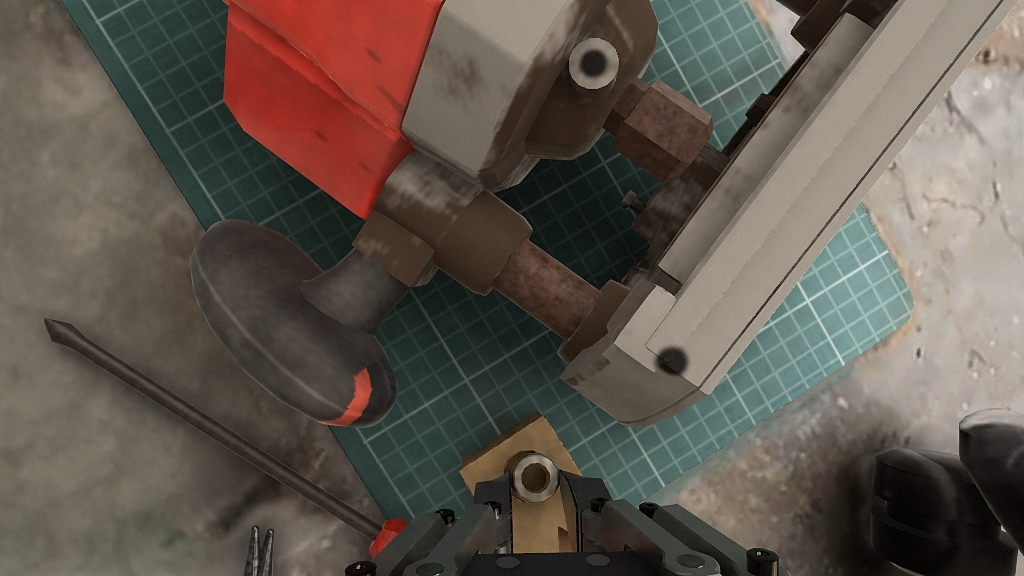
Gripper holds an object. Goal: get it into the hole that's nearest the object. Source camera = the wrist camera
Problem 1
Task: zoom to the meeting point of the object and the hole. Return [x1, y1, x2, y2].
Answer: [490, 380, 620, 510]
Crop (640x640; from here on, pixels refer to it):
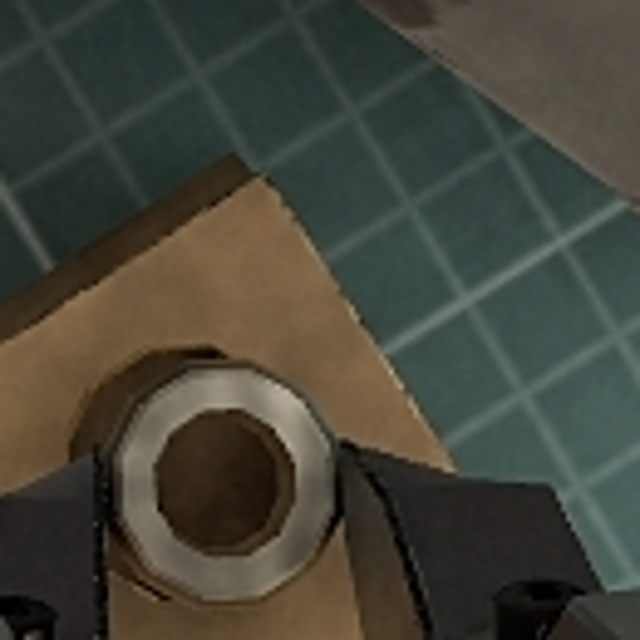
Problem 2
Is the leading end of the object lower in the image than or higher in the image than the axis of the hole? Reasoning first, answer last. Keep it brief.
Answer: Leading end at (217, 482), hole at (182, 470)
Gap along the axis ≈ 3.6 mm
Pushed straight in, it lands at (219, 483)
Its miss has a component of 12.1 px toward the bottom of the picture
Scale that way ≈ 12.98 px/mm
Offset = 12.1 / 12.98 = 0.9 mm
So: Lower
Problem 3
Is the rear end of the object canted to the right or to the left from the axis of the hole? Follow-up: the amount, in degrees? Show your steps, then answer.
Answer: Leading end at (217, 482)
10 mm back along its center line: (223, 482)
If it were straight, that would be at (212, 481)
The difference has a component of 10.9 px to the right
At about 13.09 px/mm, that's 10.9 / 13.09 = 0.8 mm
Its rear end leans asin(0.8 / 10) = 5° that way, so its leading end points to the left
So: Right, 5°
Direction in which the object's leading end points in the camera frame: [-0.01, 0.31, 0.95]
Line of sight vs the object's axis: 3°
